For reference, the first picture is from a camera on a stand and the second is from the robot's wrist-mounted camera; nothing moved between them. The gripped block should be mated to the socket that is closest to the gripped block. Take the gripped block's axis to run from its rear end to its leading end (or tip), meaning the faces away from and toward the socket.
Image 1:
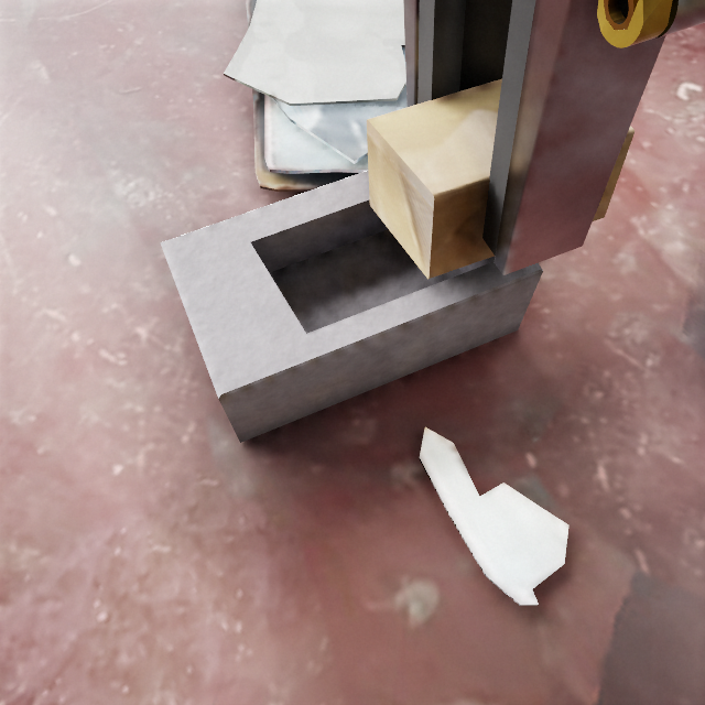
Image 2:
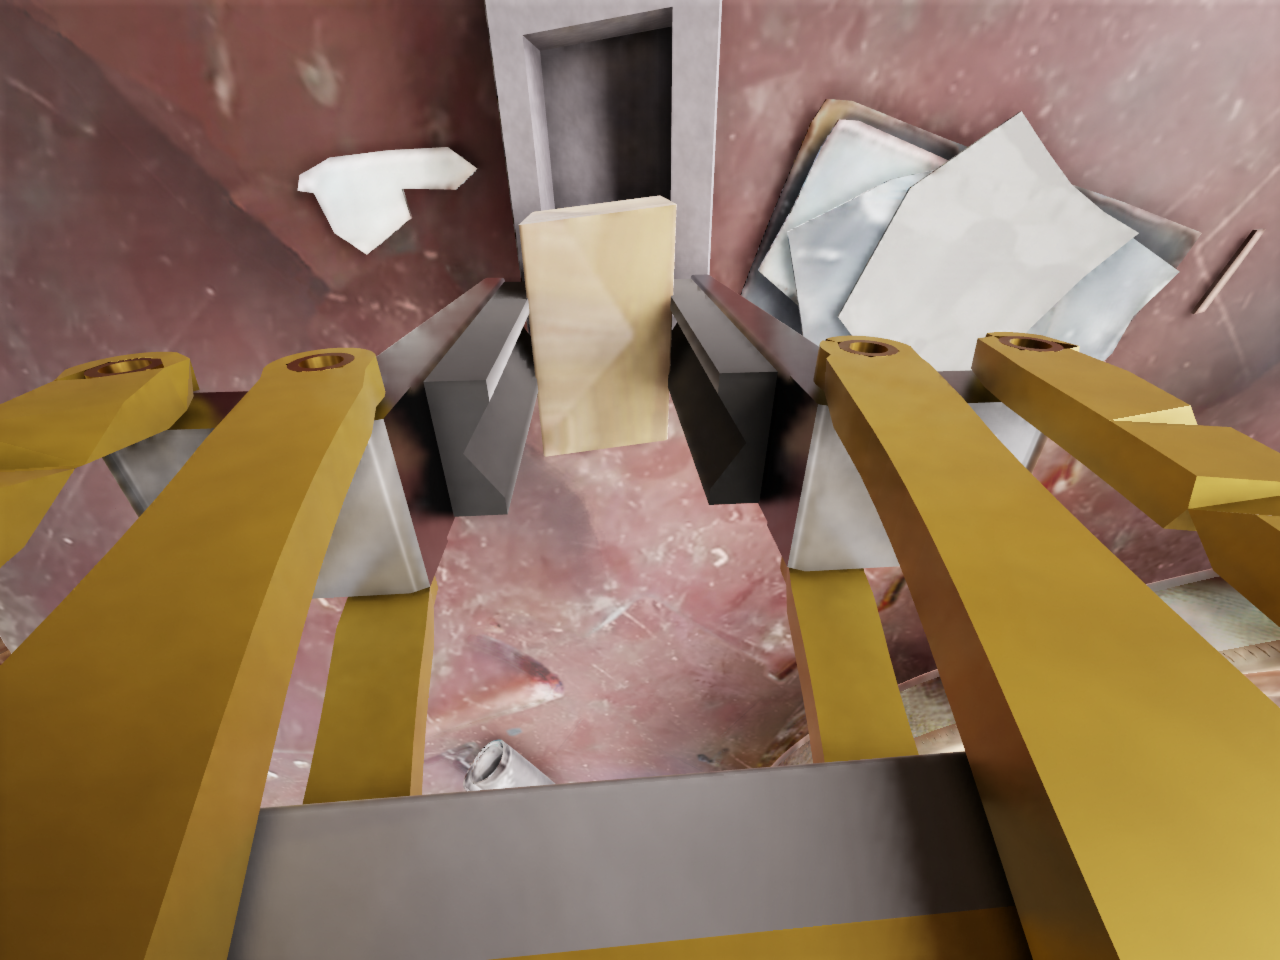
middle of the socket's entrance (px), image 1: [369, 252]
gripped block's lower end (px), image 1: [484, 212]
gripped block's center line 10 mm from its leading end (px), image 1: [488, 183]
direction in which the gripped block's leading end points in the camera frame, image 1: [0.05, 0.55, 0.83]
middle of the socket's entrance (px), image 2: [603, 166]
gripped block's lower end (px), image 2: [600, 312]
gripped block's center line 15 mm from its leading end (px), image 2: [601, 328]
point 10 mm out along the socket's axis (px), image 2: [598, 166]
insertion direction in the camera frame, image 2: [0.05, -0.52, 0.85]
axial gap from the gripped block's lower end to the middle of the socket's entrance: 3 mm
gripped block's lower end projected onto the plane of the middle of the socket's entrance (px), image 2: [601, 309]
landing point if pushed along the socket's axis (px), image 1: [483, 218]
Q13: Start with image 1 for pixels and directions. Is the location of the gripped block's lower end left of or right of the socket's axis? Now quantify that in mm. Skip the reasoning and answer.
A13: 29 mm right
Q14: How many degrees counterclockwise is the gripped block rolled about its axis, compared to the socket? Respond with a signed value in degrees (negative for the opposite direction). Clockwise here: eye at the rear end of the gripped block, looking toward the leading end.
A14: -1
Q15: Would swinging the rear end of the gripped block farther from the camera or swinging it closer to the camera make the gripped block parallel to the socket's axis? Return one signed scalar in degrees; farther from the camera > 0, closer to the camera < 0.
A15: -7
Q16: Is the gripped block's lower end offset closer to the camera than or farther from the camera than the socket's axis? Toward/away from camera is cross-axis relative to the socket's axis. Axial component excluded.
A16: farther
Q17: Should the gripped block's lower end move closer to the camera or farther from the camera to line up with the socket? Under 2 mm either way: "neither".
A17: closer
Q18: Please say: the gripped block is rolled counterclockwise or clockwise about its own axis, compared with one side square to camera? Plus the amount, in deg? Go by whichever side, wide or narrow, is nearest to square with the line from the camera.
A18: 34° counterclockwise
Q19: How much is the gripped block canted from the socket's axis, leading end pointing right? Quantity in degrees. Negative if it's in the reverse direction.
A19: +3
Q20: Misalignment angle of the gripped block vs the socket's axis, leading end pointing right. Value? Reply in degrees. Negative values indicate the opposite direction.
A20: +3
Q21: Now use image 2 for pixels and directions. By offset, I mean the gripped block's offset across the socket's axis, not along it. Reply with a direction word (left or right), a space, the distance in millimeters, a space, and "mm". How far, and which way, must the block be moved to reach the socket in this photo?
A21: right 2 mm
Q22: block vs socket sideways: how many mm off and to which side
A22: 2 mm, left
